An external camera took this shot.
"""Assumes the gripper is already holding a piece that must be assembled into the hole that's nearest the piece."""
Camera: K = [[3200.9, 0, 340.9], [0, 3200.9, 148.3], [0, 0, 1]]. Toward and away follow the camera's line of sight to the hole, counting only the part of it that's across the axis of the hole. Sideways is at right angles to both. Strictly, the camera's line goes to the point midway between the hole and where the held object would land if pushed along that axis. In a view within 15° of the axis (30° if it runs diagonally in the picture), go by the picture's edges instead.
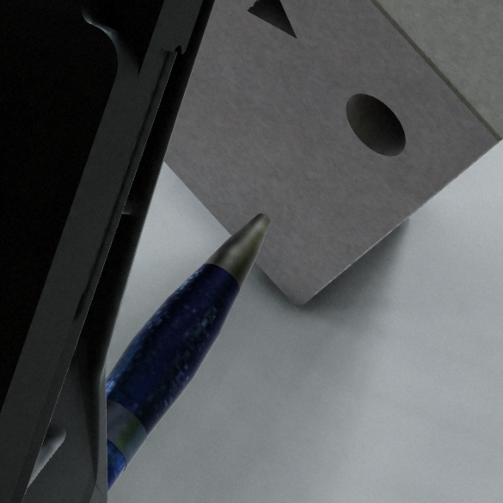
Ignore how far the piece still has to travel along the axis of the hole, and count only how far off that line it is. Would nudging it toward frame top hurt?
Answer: Yes
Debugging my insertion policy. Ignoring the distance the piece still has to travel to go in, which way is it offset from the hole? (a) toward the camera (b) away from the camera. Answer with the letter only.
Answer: a
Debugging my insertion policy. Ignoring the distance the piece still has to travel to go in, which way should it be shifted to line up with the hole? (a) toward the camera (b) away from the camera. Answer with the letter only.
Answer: b
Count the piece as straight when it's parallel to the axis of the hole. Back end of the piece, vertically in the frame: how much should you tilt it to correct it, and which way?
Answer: 10°, up
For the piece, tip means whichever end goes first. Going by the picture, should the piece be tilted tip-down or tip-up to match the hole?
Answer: tip-down
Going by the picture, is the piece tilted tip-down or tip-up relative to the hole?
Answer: tip-up
